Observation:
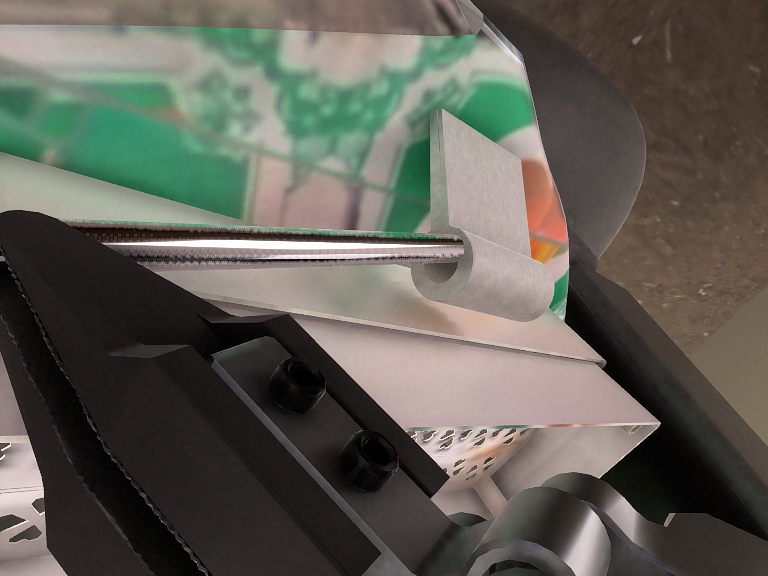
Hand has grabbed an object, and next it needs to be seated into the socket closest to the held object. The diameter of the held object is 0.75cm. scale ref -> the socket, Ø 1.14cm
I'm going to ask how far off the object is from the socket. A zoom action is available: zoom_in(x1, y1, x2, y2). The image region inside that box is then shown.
zoom_in(400, 190, 540, 330)
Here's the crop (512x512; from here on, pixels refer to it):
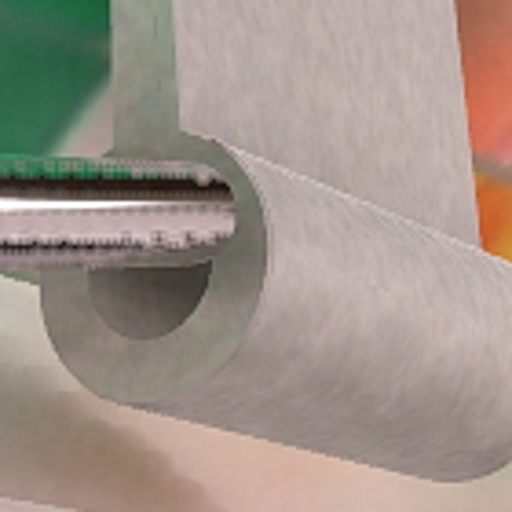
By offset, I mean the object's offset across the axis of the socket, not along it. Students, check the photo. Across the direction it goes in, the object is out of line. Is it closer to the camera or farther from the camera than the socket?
Closer
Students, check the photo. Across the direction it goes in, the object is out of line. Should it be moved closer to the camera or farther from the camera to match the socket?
Farther
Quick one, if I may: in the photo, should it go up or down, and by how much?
Down, 5 mm
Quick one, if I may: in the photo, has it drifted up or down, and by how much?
Up, 5 mm
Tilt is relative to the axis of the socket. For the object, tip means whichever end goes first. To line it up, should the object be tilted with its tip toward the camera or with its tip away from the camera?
Tilt it 9° with its tip toward the camera.
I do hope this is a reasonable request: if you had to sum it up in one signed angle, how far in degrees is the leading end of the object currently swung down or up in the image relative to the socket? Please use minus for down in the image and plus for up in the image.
+10°
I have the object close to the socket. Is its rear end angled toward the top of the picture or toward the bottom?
Bottom
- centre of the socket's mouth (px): (149, 266)
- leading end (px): (190, 213)
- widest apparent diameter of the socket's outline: 150 px
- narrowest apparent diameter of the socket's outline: 119 px
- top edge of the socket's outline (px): (174, 194)
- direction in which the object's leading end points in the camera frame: [0.58, -0.05, 0.81]
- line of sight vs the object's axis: 29°
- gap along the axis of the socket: 4 mm
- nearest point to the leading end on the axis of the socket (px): (121, 257)
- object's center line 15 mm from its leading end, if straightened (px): (67, 168)
